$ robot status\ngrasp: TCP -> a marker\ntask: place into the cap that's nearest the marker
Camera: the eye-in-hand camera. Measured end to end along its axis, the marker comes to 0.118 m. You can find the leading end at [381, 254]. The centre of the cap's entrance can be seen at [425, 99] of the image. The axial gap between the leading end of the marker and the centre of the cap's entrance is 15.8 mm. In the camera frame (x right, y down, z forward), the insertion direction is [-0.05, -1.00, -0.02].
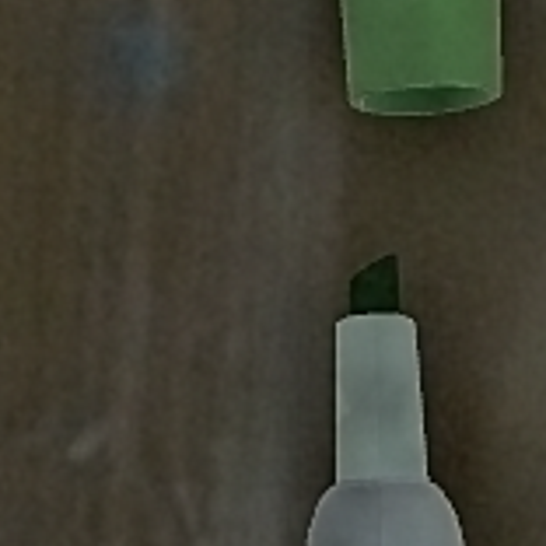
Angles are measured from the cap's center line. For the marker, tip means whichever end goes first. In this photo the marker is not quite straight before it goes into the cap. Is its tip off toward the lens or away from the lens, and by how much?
Away from the lens, 5°
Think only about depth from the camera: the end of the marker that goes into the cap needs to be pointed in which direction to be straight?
Toward the camera
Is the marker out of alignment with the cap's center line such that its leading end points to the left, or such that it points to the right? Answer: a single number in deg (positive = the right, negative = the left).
1
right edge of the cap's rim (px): [491, 95]
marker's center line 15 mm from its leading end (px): [387, 401]
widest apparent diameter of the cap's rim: 131 px
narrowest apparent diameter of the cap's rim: 27 px
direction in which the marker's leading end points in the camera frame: [-0.04, -1.00, 0.06]
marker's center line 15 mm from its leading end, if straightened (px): [389, 401]
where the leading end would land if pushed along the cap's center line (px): [372, 98]
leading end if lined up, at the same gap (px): [433, 253]
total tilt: 5°
